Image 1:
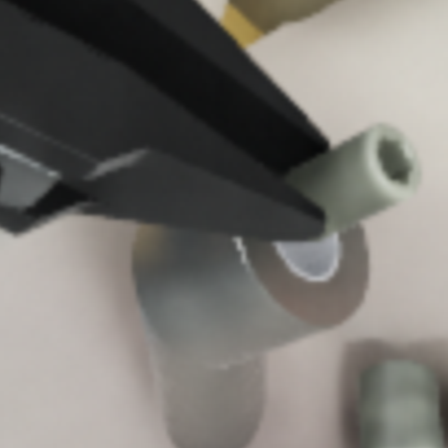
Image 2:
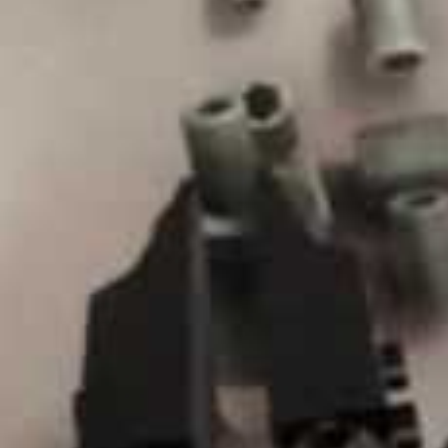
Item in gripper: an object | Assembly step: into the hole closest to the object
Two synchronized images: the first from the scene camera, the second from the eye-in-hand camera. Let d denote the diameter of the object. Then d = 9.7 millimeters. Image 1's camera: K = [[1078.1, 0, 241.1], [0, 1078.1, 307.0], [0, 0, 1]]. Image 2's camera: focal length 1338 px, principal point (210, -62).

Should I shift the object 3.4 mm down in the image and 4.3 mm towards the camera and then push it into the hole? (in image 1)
No. That move goes the wrong way. Swing the object's rear end 2.1 degrees away from the camera, pivoting on its leading end. Move the object 3.4 mm down in the image and 4.3 mm away from the camera. Then slide it straight in.
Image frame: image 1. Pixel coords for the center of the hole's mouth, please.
(306, 234)
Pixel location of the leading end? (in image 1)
(301, 208)
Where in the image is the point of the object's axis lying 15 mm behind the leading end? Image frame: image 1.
(386, 164)
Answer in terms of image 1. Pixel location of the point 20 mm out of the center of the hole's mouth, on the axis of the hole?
(421, 180)
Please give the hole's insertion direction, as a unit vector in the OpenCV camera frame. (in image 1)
[-0.67, 0.28, 0.68]
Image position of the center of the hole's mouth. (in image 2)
(234, 215)
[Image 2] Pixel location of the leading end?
(232, 204)
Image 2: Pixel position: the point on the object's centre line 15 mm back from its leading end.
(213, 115)
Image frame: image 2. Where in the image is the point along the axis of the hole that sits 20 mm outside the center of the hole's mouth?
(208, 97)
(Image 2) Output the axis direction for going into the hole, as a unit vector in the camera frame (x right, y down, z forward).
[0.20, 0.94, 0.27]
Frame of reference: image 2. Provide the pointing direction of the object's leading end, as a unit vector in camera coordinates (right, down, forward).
[0.18, 0.93, 0.31]
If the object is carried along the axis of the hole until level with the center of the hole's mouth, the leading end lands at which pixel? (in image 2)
(238, 231)
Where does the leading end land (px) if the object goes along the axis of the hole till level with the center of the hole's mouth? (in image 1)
(277, 220)
